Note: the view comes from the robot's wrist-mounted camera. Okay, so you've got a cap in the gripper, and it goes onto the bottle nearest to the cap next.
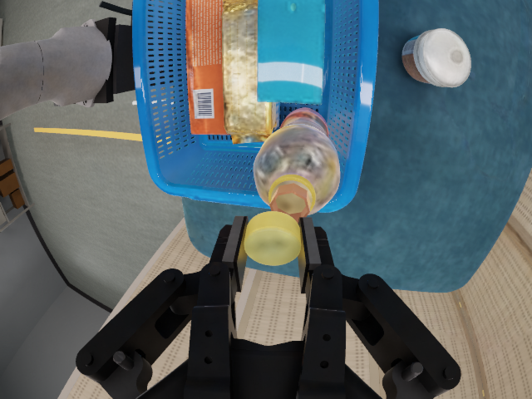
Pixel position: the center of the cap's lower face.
(273, 230)
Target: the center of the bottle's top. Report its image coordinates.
(289, 208)
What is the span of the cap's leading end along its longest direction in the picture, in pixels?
53
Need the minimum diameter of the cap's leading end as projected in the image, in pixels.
38
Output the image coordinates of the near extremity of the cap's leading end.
(278, 210)
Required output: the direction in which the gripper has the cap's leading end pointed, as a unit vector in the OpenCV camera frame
[0.07, -0.59, 0.80]
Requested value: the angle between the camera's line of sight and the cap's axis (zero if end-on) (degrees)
44
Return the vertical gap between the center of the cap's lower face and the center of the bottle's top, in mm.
15.2
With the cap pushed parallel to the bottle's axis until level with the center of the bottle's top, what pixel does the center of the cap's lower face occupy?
(277, 215)
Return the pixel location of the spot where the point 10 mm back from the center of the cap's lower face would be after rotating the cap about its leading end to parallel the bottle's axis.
(270, 242)
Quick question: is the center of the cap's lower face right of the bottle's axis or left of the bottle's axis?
left
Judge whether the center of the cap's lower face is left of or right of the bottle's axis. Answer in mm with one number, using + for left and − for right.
6.0
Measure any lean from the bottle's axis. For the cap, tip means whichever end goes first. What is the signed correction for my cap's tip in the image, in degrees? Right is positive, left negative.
8°
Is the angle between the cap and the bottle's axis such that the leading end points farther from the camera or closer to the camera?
closer
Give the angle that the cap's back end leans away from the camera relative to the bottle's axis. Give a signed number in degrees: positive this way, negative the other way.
4
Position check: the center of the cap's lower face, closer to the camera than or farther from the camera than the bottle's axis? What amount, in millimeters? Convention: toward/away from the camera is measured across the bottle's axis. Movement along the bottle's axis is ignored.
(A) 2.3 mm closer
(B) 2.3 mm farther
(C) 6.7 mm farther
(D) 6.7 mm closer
C
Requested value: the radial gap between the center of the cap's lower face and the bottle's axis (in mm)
9.0
